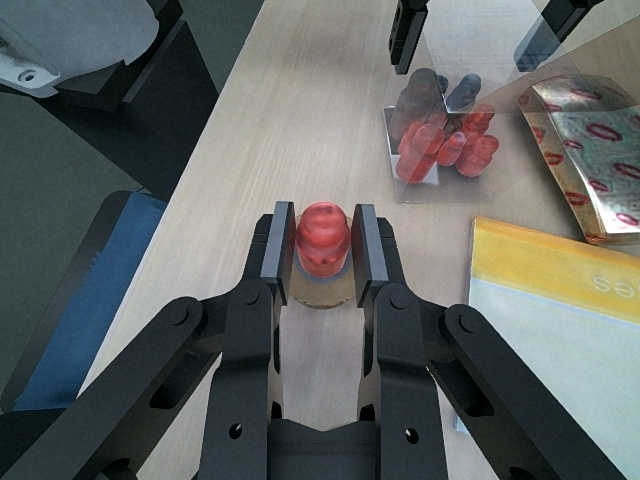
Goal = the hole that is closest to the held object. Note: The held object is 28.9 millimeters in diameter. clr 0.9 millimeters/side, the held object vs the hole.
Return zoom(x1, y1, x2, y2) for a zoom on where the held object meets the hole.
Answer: zoom(260, 210, 370, 320)
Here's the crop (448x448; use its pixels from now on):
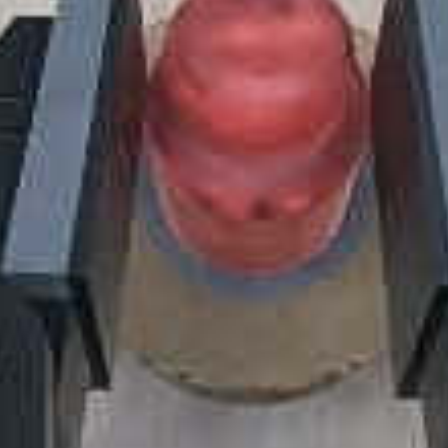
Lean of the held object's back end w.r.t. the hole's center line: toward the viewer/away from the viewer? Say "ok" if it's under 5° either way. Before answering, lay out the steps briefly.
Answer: If it were straight, the held object would be seen about 16° from end-on
It's seen about 17° from end-on
Its back end leans 17 - 16 = 1° away from the viewer, so its bottom points toward the viewer
Final answer: ok
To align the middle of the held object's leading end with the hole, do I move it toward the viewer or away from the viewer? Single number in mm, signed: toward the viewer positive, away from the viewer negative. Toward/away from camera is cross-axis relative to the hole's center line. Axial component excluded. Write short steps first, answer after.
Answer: Bottom at (253, 185), hole at (254, 179)
Gap along the axis ≈ 2.6 mm
Pushed straight in, it lands at (253, 189)
Its miss has a component of 10.3 px toward the viewer
Scale that way ≈ 6.12 px/mm
Offset = 10.3 / 6.12 = 1.7 mm
Final answer: -1.7
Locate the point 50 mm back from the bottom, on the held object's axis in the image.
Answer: (259, 47)
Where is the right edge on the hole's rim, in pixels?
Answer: (352, 182)
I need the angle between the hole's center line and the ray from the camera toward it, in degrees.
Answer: 17°
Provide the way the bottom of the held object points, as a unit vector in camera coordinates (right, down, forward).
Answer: [0.00, 0.35, 0.94]
